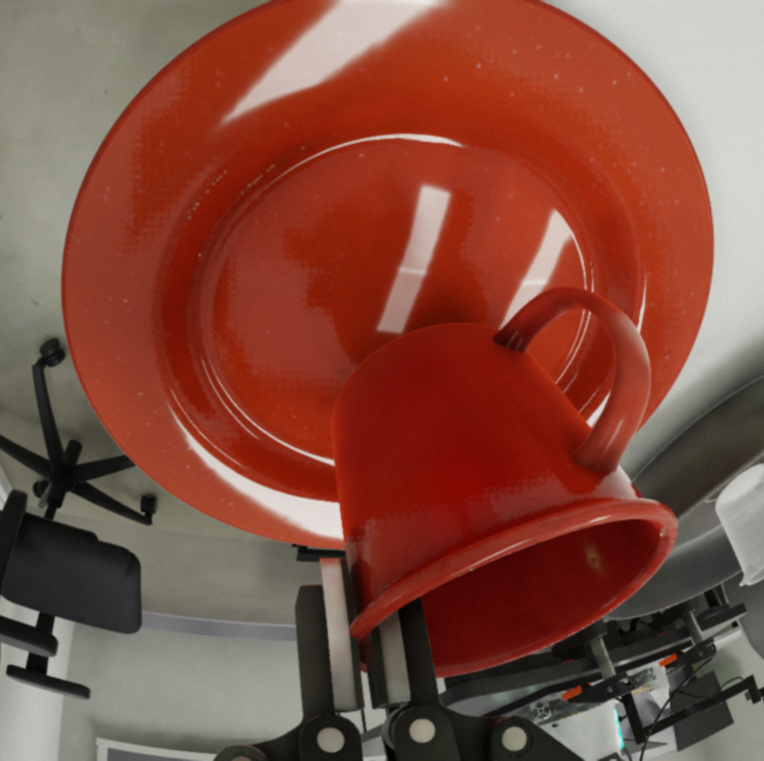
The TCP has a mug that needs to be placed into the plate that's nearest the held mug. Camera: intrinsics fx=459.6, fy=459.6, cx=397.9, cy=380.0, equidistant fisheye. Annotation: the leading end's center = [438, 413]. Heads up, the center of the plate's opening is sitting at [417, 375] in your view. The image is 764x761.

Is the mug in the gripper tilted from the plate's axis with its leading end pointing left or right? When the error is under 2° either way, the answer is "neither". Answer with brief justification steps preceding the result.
Leading end at [438, 413]
50 mm back along its center line: [485, 524]
If it were straight, that would be at [472, 530]
The difference has a component of 13.8 px right
At about 3.39 px/mm, that's 13.8 / 3.39 = 4.1 mm
Its back end leans asin(4.1 / 50) = 5° that way, so its leading end points left
=> left

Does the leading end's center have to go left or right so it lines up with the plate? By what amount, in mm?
left, 3.6 mm

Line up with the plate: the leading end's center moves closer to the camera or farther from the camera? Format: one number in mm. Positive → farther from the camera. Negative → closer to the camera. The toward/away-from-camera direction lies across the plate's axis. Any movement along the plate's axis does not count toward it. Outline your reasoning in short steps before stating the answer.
Leading end at [438, 413], plate at [417, 375]
Gap along the axis ≈ 9.4 mm
Pushed straight in, it lands at [433, 395]
Its miss has a component of 23.9 px farther from the camera
Scale that way ≈ 1.96 px/mm
Offset = 23.9 / 1.96 = 12.2 mm
=> -12.2

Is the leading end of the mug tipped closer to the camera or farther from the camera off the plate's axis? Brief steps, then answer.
If it were straight, the mug would be seen about 47° from end-on
It's seen about 46° from end-on
Its back end leans 47 - 46 = 1° closer to the camera, so its leading end points farther from the camera
=> farther
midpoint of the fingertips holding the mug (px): [350, 564]
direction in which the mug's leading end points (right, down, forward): [-0.22, -0.61, 0.77]
